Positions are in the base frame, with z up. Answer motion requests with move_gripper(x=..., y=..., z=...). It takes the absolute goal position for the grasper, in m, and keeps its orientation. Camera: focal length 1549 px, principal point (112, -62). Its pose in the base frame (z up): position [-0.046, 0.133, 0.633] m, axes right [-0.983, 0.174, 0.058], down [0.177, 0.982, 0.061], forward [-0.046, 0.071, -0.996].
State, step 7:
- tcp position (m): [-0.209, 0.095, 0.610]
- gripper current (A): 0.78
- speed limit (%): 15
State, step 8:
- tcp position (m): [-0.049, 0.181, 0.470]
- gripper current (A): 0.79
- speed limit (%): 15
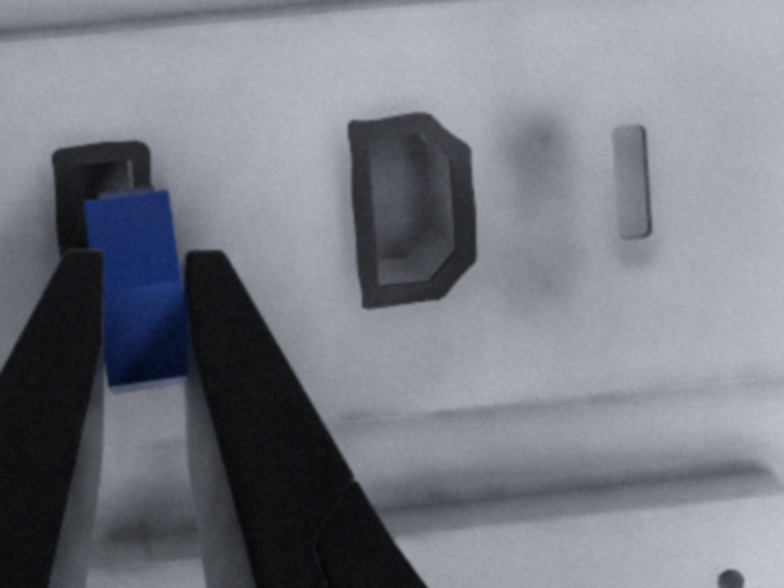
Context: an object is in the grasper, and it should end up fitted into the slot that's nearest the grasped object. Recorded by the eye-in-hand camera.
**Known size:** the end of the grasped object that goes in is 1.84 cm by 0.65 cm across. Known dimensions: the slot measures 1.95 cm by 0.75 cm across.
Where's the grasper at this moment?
[-0.049, 0.181, 0.470]
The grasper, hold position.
move_gripper(x=-0.049, y=0.181, z=0.470)
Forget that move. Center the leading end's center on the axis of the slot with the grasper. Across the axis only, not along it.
move_gripper(x=-0.046, y=0.179, z=0.470)
